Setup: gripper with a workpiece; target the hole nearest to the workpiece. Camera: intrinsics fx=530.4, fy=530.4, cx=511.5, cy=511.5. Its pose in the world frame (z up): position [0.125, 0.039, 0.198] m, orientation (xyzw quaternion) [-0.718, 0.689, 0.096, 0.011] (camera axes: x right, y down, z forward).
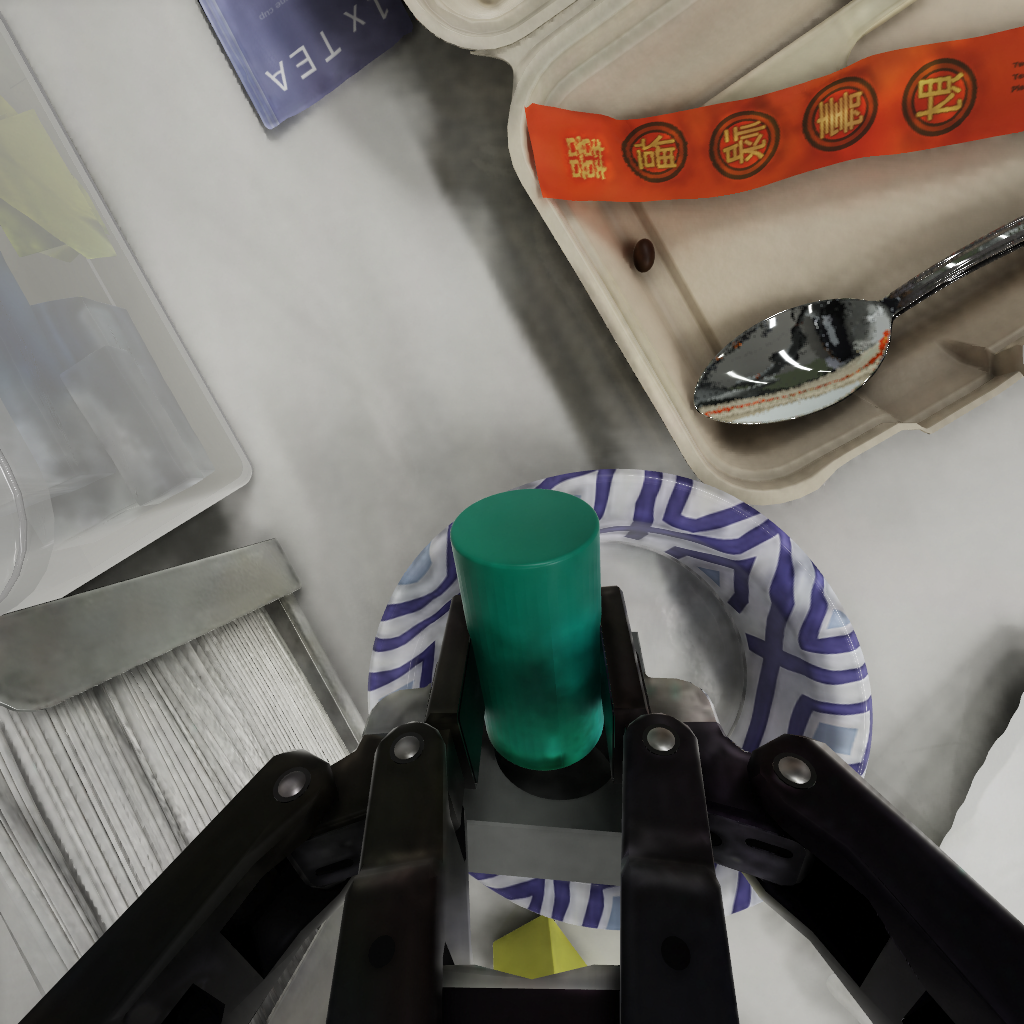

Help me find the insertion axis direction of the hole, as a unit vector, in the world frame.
[-0.95, 0.00, -0.30]

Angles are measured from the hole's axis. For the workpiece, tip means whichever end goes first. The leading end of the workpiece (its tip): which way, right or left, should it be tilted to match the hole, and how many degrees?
Left, 4°

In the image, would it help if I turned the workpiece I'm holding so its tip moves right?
No

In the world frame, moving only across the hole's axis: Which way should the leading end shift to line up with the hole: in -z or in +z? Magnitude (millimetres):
0.8 mm -z

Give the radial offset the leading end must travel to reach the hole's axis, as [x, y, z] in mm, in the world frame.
[0.3, -3.2, -0.8]

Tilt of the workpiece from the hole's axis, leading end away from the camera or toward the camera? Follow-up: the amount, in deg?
6 degrees away

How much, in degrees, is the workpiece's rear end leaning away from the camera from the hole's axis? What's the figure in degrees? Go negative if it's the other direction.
-6

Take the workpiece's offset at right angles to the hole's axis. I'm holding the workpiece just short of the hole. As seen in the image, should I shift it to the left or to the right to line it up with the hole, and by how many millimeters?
To the right, 3.2 mm

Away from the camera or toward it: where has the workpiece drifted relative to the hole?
Toward it

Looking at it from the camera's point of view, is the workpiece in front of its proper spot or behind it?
front

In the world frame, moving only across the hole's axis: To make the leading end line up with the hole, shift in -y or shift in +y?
-y

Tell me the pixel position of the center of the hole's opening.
(556, 744)

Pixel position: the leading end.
(544, 718)

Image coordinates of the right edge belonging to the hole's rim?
(619, 747)

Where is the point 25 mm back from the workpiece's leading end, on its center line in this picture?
(537, 646)

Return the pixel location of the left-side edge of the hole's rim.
(494, 740)

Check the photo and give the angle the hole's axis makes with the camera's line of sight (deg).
42

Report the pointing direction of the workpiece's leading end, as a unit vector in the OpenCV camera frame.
[0.09, 0.86, 0.50]

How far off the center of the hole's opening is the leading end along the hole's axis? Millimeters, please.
9.6 mm

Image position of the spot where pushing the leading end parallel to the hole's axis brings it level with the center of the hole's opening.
(544, 745)

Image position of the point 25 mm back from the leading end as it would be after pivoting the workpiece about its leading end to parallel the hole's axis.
(545, 638)
